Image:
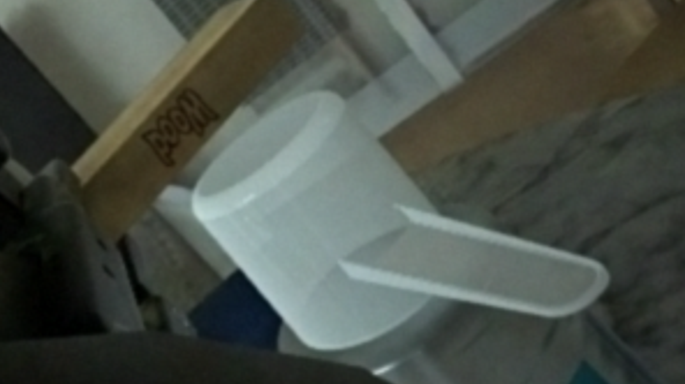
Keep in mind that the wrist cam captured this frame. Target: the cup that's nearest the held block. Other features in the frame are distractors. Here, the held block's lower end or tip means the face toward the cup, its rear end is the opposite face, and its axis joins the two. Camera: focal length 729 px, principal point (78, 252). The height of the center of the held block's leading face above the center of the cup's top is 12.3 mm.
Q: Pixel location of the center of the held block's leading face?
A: (185, 143)

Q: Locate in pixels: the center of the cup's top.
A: (255, 145)

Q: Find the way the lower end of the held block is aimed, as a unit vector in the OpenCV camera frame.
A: [0.68, 0.68, 0.28]

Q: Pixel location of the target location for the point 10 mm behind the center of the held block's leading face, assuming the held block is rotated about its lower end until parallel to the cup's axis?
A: (158, 112)

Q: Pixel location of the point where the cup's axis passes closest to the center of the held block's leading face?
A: (224, 108)

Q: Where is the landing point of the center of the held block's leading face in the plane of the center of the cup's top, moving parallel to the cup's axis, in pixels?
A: (217, 180)

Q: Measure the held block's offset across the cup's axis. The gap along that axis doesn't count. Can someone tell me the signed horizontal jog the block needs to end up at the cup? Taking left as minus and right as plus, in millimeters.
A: +12.4 mm

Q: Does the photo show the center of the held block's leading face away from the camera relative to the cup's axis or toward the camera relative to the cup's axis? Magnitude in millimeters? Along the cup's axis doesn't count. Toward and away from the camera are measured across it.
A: Can't tell exactly from this view: somewhere between 4.0 mm toward and 5.0 mm away. I'd look again from closer, or from another side.

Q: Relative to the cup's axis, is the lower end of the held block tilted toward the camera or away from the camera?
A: away

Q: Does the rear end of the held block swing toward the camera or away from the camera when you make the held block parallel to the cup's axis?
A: away
